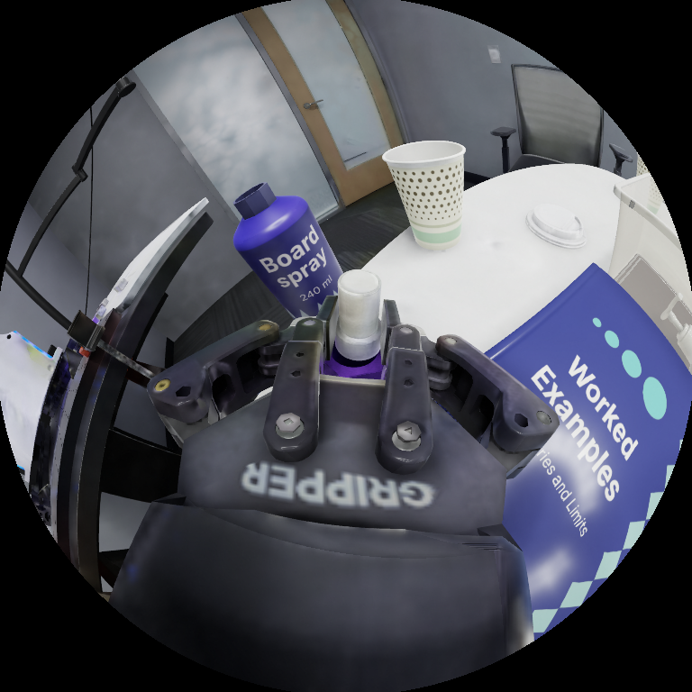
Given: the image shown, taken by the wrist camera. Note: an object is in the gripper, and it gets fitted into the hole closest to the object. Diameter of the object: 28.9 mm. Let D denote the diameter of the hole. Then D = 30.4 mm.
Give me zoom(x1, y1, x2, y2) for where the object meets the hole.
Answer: zoom(290, 230, 460, 400)
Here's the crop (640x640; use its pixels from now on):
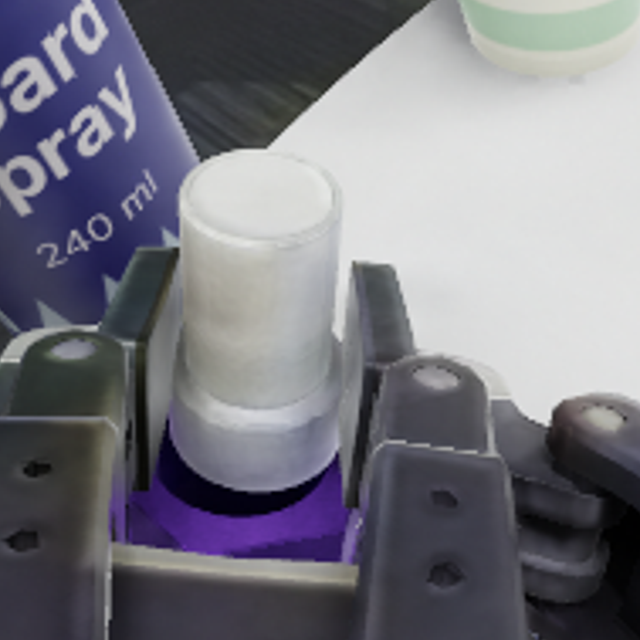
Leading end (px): (256, 422)
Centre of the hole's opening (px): (239, 445)
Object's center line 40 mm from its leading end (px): (261, 233)
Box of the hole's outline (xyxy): [148, 382, 331, 516]
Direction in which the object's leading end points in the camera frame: [0.02, 0.62, 0.79]
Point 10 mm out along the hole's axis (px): (240, 402)
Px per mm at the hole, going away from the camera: 4.5
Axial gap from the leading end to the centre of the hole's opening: 2.6 mm
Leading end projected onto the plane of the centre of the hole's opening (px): (256, 432)
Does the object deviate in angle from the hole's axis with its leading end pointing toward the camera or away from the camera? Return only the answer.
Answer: Away
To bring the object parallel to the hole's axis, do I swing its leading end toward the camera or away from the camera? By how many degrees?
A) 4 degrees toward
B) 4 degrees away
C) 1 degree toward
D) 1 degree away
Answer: A
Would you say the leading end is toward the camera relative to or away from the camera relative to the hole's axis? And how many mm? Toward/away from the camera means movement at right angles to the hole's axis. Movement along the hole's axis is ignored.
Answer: Away, 2.8 mm
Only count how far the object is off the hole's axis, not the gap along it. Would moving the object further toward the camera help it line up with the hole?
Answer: Yes
